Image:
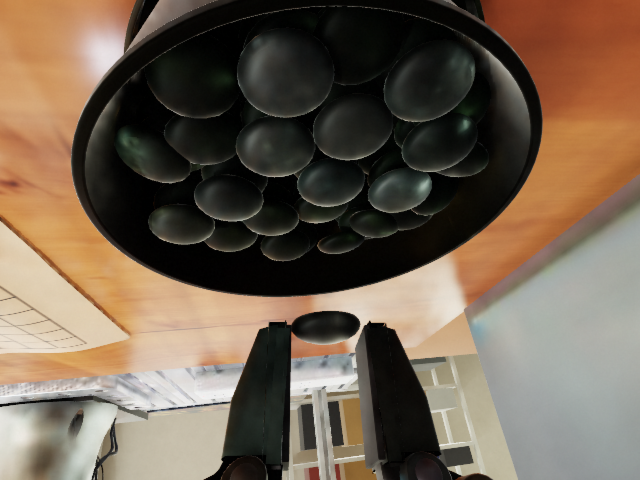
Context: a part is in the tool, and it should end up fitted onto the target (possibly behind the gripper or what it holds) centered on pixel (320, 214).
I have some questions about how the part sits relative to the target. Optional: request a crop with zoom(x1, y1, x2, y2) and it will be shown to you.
zoom(210, 160, 460, 410)
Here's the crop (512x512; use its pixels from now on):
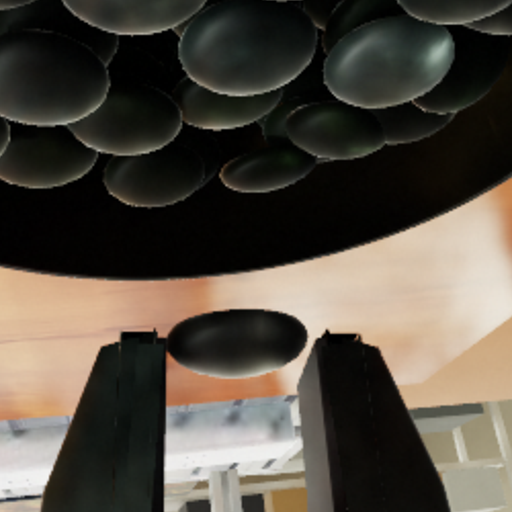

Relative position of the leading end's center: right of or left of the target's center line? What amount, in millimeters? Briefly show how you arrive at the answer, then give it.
Leading end at [236, 328], target at [226, 111]
Gap along the axis ≈ 40.4 mm
Pushed straight on, it lands at [208, 106]
Its miss has a component of 17.1 px left
Scale that way ≈ 5.63 px/mm
Offset = 17.1 / 5.63 = 3.0 mm
Final answer: Left, 3.0 mm

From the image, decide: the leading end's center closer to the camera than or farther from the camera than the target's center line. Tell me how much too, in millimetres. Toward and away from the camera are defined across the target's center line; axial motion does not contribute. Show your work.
Leading end at [236, 328], target at [226, 111]
Gap along the axis ≈ 40.4 mm
Pushed straight on, it lands at [208, 106]
Its miss has a component of 7.1 px closer to the camera
Scale that way ≈ 3.15 px/mm
Offset = 7.1 / 3.15 = 2.3 mm
Final answer: Closer, 2.3 mm

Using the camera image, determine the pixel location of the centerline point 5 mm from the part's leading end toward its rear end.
[238, 361]

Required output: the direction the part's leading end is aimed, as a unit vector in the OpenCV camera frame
[-0.05, -0.87, 0.50]

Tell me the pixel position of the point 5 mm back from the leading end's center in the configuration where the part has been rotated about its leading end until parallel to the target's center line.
[240, 361]
